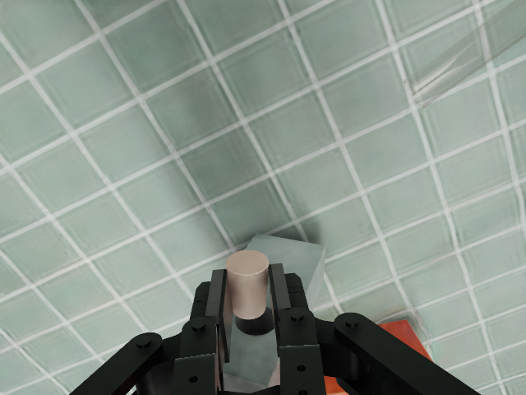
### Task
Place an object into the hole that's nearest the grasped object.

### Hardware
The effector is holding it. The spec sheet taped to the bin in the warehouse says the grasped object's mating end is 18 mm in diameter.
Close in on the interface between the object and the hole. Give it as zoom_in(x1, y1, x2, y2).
zoom_in(210, 220, 350, 360)
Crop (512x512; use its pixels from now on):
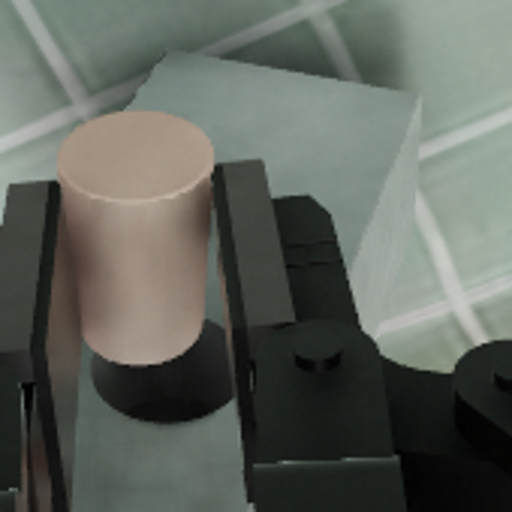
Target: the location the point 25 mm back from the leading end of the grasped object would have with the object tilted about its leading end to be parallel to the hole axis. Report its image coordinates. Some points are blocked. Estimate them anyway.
[136, 164]
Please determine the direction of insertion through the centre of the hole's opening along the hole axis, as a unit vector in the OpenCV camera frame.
[0.01, 0.89, 0.45]
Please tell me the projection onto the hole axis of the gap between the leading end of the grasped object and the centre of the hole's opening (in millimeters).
14 mm
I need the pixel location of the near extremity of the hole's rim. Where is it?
[170, 423]
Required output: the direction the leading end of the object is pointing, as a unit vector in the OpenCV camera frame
[0.01, 0.89, 0.46]
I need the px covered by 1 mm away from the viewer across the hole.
5.1
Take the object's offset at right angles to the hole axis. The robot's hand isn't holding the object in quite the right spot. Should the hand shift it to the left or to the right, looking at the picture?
It should shift it to the right.
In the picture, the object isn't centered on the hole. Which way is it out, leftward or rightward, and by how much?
Leftward, 3 mm
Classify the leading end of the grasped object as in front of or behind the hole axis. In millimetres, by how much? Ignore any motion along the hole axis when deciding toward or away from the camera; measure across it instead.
in front, 7 mm
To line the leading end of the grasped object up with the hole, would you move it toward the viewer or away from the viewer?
away
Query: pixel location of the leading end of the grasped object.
[141, 323]
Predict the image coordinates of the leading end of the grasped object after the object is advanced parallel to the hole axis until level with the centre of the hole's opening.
[144, 404]
